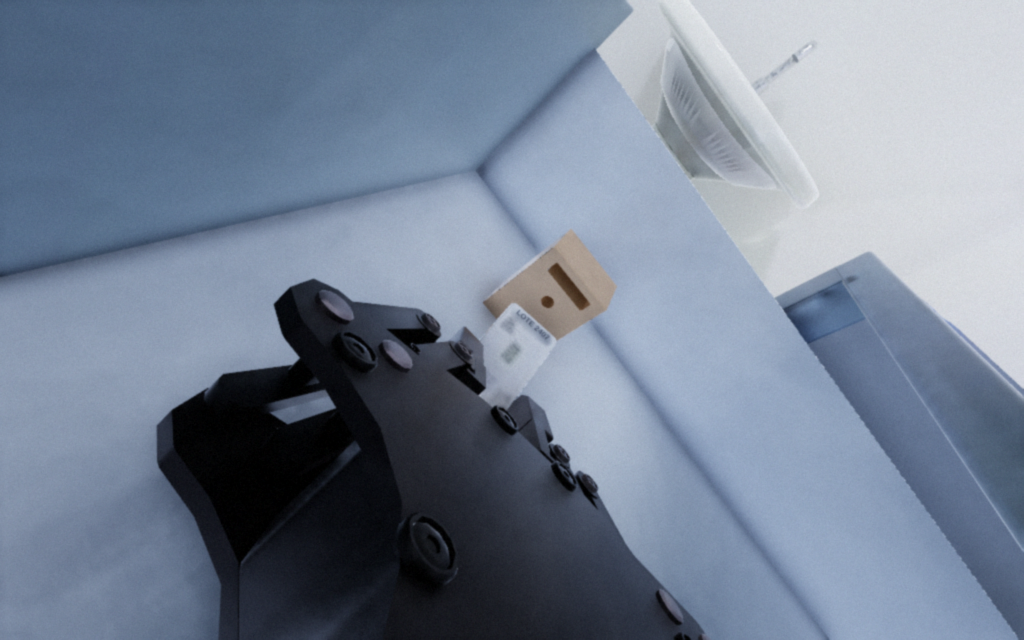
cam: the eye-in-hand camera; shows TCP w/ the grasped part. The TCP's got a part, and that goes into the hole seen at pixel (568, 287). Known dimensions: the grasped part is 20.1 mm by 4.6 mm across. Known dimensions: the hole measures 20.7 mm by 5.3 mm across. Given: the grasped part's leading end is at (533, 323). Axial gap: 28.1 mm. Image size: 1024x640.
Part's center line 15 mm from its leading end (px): (509, 353)
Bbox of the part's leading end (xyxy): [509, 300, 559, 345]
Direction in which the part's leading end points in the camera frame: [0.55, -0.64, 0.55]
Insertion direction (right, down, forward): [0.36, -0.43, 0.83]
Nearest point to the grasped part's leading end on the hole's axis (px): (547, 318)
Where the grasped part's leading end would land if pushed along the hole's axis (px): (556, 291)
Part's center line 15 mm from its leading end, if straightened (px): (518, 344)

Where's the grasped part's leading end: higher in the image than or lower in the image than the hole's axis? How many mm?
2.4 mm lower

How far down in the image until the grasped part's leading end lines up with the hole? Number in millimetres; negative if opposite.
-2.4

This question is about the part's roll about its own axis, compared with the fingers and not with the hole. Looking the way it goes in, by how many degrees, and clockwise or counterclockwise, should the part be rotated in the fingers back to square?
It should be rotated 11° clockwise back to square.

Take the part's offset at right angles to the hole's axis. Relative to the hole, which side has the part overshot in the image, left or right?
Left

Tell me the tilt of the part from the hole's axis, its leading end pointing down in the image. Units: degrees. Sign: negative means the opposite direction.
-18

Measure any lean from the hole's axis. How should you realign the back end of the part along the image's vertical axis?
Tilt it up

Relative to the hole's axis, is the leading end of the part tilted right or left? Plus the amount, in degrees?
13° right

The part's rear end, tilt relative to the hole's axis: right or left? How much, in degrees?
13° left

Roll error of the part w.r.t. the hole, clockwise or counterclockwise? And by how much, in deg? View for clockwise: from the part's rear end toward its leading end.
10° counterclockwise
